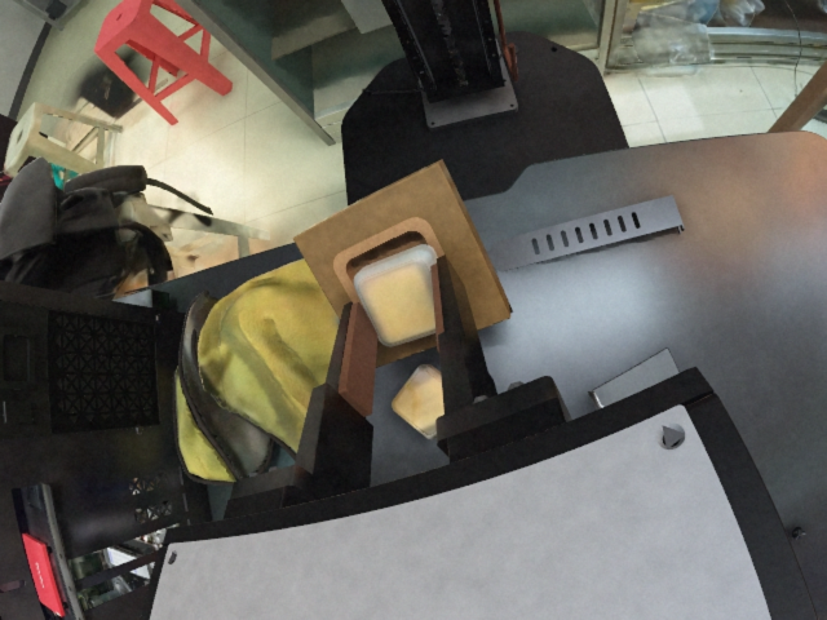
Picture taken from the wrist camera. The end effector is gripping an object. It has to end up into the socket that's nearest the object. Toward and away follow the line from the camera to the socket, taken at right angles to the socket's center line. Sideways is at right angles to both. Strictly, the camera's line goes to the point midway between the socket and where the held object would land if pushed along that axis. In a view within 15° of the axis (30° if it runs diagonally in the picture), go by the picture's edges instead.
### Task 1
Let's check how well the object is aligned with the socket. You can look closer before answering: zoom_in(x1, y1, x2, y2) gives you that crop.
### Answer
zoom_in(300, 170, 500, 370)
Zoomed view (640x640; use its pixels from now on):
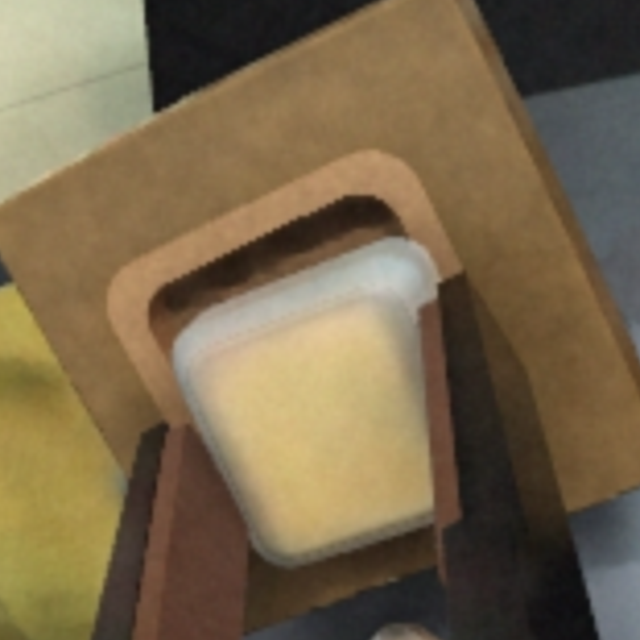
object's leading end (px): (348, 393)
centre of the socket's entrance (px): (318, 365)
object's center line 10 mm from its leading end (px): (333, 419)
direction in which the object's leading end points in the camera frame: [0.16, -0.35, 0.92]
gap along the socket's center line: 5.4 mm
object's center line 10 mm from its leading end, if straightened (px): (335, 425)
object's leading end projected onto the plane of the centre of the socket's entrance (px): (354, 377)

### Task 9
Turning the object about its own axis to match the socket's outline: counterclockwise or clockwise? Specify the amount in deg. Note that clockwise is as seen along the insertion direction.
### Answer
4° counterclockwise

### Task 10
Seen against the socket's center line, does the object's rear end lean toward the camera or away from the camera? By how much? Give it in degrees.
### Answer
4° toward

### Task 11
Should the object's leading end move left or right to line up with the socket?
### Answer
left

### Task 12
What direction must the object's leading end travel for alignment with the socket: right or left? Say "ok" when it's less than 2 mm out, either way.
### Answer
left

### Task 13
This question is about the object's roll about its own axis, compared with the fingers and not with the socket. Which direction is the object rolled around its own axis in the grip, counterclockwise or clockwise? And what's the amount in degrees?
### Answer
6° clockwise

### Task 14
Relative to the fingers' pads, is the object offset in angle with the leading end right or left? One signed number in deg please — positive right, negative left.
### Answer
0
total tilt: 4°
